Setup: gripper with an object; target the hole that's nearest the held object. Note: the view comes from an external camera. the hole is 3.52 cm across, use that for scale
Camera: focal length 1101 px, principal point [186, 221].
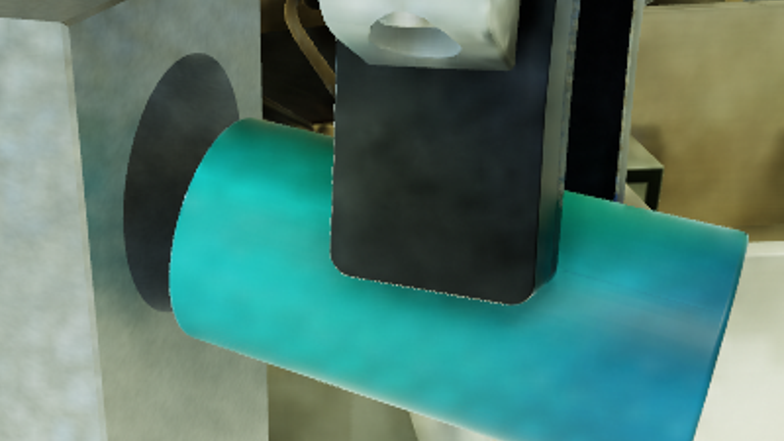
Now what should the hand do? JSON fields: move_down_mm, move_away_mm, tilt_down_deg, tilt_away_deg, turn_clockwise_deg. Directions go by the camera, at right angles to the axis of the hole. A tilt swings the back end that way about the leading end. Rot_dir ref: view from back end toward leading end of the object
{"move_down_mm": -5.0, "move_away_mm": 3.2, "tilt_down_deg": -6, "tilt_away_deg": 0, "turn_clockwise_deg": 0}
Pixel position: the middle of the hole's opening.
[188, 184]
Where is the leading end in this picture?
[224, 228]
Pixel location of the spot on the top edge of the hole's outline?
[208, 54]
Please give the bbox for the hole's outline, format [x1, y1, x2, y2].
[123, 52, 241, 312]
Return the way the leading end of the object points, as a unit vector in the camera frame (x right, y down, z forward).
[-0.87, -0.25, 0.42]
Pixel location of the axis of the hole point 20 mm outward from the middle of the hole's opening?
[328, 204]
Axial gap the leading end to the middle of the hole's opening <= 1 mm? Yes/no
no
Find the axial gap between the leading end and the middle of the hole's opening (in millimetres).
7.6 mm
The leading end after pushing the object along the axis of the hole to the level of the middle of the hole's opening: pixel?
[172, 219]
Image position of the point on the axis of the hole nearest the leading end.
[239, 191]
